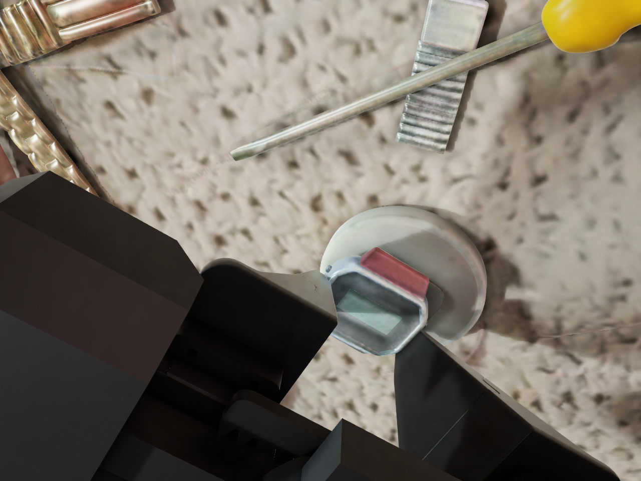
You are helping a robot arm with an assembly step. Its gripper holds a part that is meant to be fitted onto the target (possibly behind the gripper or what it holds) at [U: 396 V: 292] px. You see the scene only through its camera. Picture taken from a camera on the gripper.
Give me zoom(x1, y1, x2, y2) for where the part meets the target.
zoom(220, 170, 470, 420)
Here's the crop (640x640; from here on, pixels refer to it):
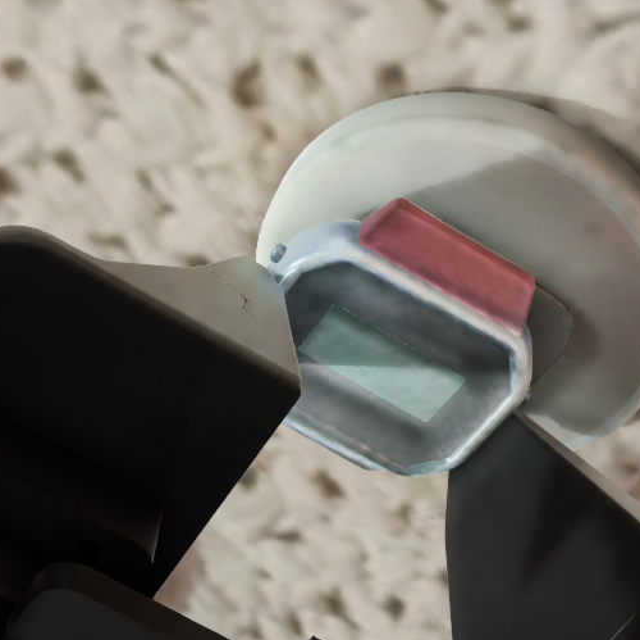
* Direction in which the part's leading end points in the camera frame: [0.15, -0.53, 0.83]
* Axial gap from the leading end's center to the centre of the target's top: 9.1 mm
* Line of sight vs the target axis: 38°
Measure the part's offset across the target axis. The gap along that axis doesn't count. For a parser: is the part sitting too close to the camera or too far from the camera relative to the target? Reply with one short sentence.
It is too close to the camera.
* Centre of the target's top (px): (450, 314)
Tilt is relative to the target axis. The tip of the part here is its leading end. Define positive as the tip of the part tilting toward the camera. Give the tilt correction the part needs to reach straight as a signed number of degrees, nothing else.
2
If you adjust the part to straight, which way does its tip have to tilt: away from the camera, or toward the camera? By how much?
Toward the camera, 2 degrees
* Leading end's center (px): (382, 333)
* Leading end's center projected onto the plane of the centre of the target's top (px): (396, 292)
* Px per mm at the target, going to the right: 7.6
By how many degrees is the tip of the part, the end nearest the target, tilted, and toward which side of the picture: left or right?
7° to the left
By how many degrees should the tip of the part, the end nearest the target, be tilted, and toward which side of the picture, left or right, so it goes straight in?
7° to the right
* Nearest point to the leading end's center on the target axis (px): (438, 357)
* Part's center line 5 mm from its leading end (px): (379, 358)
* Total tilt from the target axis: 7°
